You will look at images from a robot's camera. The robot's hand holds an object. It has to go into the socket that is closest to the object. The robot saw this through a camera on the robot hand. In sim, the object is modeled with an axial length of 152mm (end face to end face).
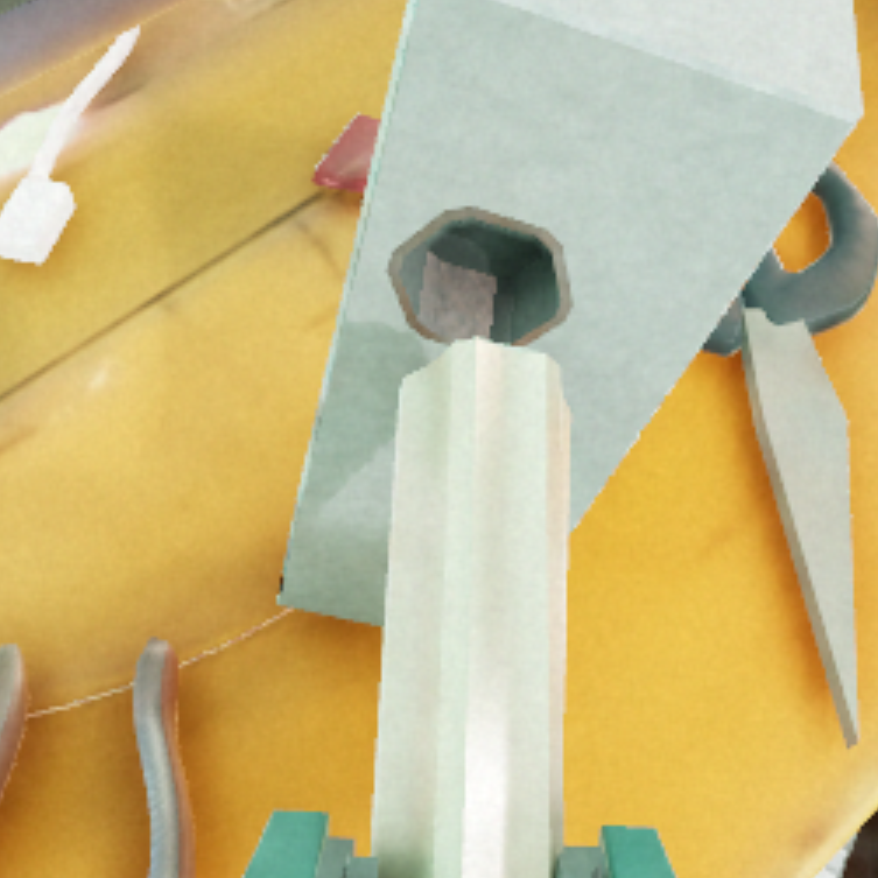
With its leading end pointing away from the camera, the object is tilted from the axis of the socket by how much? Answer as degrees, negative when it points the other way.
1
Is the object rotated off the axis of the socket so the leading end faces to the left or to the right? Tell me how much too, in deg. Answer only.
Left, 3°
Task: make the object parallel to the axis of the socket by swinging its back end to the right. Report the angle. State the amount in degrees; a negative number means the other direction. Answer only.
-3
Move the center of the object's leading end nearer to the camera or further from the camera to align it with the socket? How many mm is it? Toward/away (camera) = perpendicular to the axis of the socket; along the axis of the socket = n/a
Further, 8.0 mm
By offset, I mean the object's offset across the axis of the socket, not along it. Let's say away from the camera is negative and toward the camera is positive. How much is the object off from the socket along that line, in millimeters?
+8.0 mm
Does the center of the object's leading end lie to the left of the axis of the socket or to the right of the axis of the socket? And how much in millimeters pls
Right, 1.5 mm
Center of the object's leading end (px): (487, 376)
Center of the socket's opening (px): (481, 287)
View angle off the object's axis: 48°
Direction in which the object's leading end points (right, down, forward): [0.03, -0.91, 0.41]
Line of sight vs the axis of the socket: 44°
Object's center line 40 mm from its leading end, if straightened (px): (445, 782)
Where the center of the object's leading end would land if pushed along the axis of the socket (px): (502, 227)
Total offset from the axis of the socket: 8.2 mm
